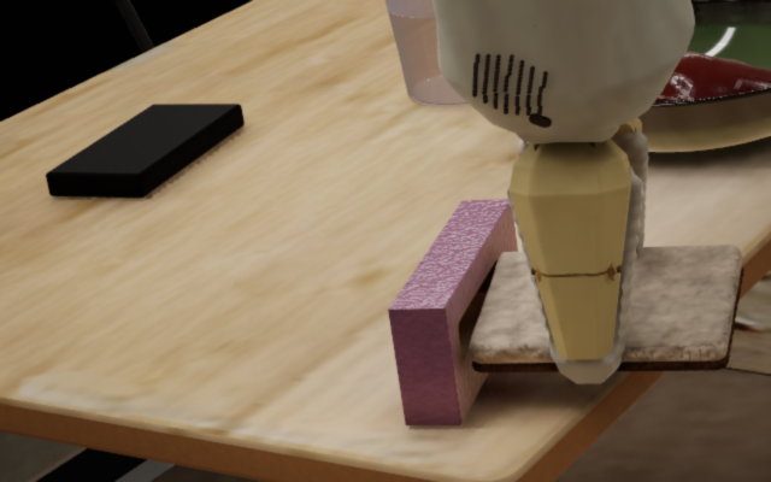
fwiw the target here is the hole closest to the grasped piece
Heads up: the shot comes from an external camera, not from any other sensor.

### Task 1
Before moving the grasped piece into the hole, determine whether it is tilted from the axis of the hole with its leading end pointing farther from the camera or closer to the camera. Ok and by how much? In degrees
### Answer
1 deg closer

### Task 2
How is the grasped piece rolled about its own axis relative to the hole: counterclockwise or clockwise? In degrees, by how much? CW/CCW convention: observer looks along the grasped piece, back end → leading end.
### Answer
12 deg counterclockwise

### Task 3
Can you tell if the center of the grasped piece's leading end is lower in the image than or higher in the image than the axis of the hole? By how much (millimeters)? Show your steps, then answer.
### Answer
Leading end at (483, 310), hole at (480, 307)
Gap along the axis ≈ 1.8 mm
Pushed straight in, it lands at (479, 310)
Its miss has a component of 3.5 px down in the image
Scale that way ≈ 2.37 px/mm
Offset = 3.5 / 2.37 = 1.5 mm
Answer: 1.5 mm lower

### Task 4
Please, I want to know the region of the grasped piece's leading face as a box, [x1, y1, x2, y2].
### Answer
[465, 252, 501, 372]

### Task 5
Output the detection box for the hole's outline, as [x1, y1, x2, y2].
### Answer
[457, 255, 502, 361]

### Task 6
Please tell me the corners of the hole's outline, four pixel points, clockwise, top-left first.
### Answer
(498, 255), (502, 290), (462, 361), (457, 324)

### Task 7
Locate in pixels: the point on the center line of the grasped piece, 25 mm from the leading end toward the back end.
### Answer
(541, 309)

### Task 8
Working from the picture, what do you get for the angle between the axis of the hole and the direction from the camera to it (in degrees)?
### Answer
75

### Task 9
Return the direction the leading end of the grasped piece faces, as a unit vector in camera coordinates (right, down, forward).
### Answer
[-0.95, 0.03, 0.30]
